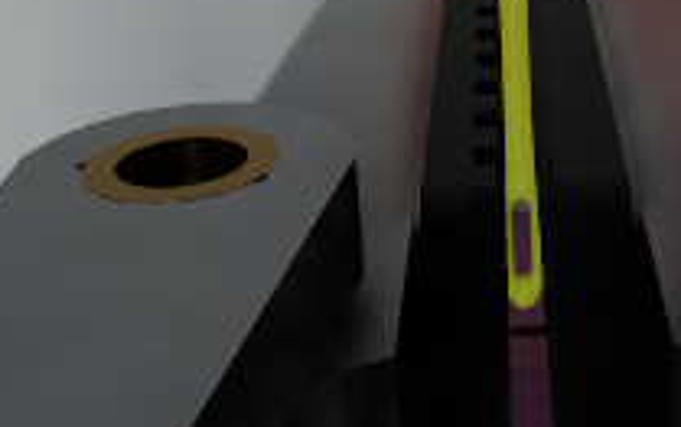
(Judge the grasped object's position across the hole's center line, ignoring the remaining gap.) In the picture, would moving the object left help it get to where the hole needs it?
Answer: No
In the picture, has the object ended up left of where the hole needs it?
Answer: Yes
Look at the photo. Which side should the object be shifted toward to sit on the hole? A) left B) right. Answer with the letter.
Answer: B
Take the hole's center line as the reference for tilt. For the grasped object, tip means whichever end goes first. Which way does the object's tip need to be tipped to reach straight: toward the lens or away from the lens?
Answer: Toward the lens, by 16°.
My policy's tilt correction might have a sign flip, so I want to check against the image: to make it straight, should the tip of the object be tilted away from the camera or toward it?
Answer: The tip should be tilted toward the camera.
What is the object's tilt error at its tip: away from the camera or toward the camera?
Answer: The tip is off by 16° away from the camera.
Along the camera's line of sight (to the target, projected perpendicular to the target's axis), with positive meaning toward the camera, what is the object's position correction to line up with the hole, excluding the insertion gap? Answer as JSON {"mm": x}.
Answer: {"mm": -6}
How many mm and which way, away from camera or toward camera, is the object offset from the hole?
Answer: 6 mm toward the camera.
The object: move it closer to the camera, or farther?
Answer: Farther
